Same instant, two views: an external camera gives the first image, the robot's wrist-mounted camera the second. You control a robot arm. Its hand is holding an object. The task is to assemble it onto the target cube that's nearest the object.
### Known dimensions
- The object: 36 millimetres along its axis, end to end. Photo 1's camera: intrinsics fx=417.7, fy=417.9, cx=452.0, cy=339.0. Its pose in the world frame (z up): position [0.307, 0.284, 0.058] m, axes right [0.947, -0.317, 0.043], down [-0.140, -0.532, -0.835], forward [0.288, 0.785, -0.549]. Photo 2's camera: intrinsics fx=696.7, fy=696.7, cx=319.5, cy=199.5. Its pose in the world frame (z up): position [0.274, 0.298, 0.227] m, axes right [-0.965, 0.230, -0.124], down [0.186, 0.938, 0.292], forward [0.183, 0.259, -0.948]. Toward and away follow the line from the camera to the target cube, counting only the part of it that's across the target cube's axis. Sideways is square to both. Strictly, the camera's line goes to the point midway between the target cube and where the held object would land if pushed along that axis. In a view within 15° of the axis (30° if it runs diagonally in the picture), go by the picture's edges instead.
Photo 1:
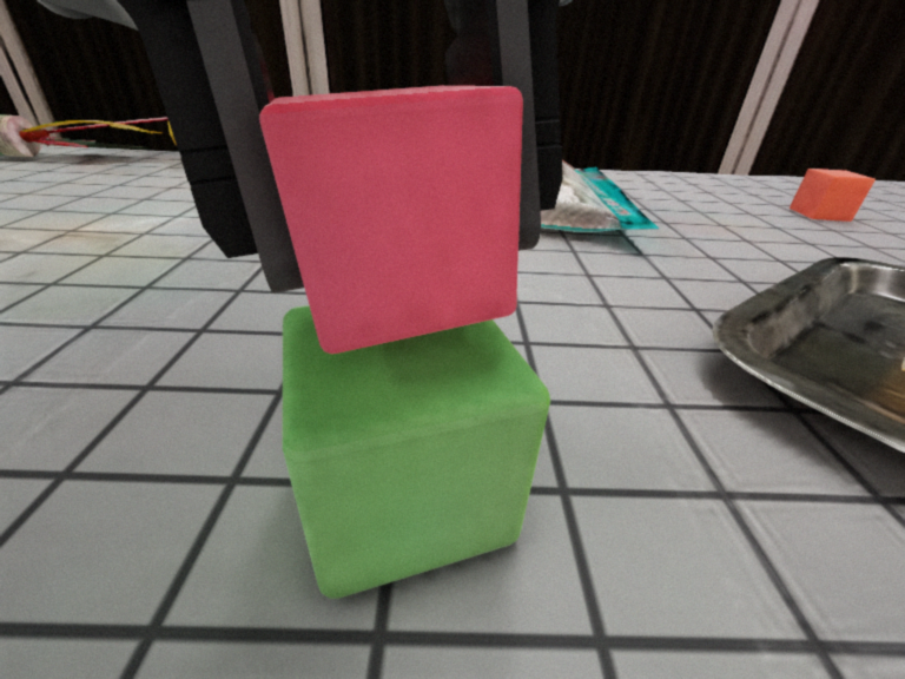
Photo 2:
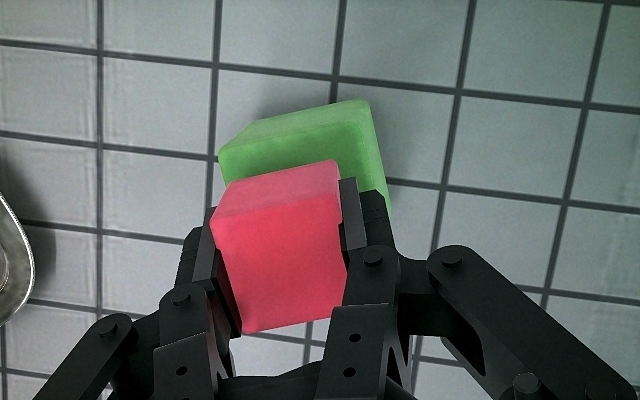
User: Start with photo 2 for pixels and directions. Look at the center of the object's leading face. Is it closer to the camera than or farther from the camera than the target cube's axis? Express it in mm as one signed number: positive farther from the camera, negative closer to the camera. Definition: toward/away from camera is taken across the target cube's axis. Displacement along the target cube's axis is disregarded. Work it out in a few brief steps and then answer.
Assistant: Photo 2: leading end at [295, 221], target cube at [301, 204]
Photo 1: leading end at [404, 295], target cube at [402, 342]
Let g be the gap along the axis, d the offset away from photo 2's camera, and s the offset to the right in photo 2
s ≈ 0.5 mm
In photo 2 it looks 5.8 mm out along the axis: 0.33 g + 0.94 d = 5.8
In photo 1 it looks 9.8 mm out along the axis: 0.83 g + 0.5 d + 0.25 s = 9.8
Solving: g = 10.1 mm, d = 2.6 mm
Answer: +2.6

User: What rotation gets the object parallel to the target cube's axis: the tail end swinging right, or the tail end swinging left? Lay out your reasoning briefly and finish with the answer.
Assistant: Leading end at [295, 221]
30 mm back along its center line: [288, 258]
If it were straight, that would be at [278, 255]
The difference has a component of 10.4 px right
At about 3.56 px/mm, that's 10.4 / 3.56 = 2.9 mm
Its tail end leans asin(2.9 / 30) = 6° that way, so its leading end points left
Answer: Left
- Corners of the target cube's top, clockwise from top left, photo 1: [285, 304], [468, 284], [553, 390], [285, 443]
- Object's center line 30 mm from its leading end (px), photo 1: [383, 136]
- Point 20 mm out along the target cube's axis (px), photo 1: [399, 254]
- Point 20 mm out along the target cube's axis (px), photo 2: [291, 224]
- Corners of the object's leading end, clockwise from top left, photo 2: [227, 180], [335, 157], [360, 260], [256, 281]
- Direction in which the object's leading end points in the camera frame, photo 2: [0.03, -0.32, 0.95]
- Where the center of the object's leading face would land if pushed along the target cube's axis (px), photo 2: [299, 211]
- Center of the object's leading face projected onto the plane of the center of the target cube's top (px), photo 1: [405, 335]
